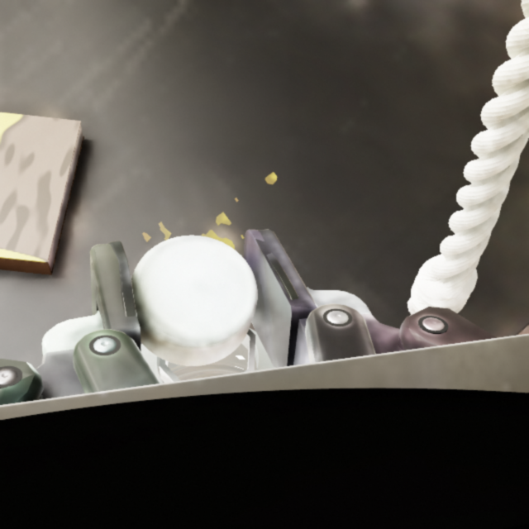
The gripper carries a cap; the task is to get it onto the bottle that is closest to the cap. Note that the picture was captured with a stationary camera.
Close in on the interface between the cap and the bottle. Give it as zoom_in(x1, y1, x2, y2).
zoom_in(120, 170, 380, 430)
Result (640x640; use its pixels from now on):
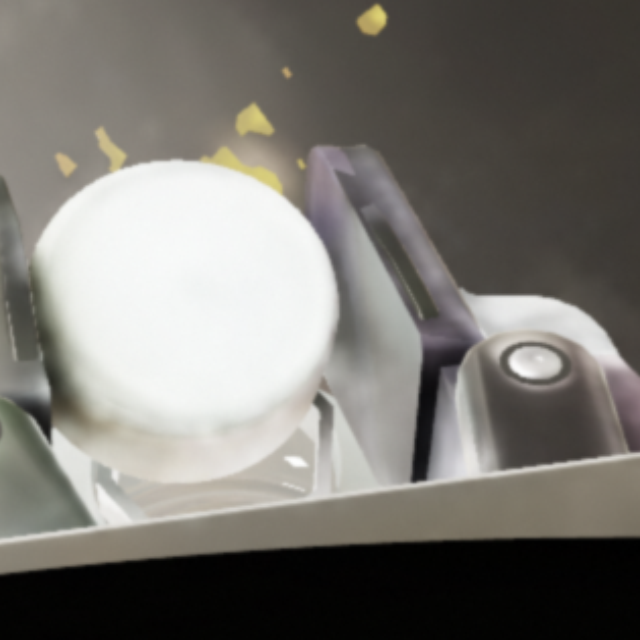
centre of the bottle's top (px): [216, 443]
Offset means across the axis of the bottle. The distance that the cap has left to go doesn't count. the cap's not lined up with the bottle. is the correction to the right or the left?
to the right
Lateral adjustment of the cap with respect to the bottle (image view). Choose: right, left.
Right
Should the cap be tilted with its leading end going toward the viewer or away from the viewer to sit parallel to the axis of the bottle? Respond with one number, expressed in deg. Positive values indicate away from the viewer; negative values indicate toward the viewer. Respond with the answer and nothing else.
1
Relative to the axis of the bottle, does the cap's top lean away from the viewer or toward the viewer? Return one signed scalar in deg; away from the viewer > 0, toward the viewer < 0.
1
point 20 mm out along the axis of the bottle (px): [218, 352]
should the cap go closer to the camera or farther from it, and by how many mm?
closer to the camera, 9.1 mm
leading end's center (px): [174, 345]
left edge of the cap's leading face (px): [22, 340]
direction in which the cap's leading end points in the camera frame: [-0.16, 0.50, 0.85]
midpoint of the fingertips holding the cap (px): [158, 243]
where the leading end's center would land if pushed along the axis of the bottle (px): [175, 359]
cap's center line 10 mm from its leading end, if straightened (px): [173, 297]
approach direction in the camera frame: [-0.07, 0.49, 0.87]
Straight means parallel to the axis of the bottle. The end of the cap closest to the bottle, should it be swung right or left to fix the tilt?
It should be swung right.
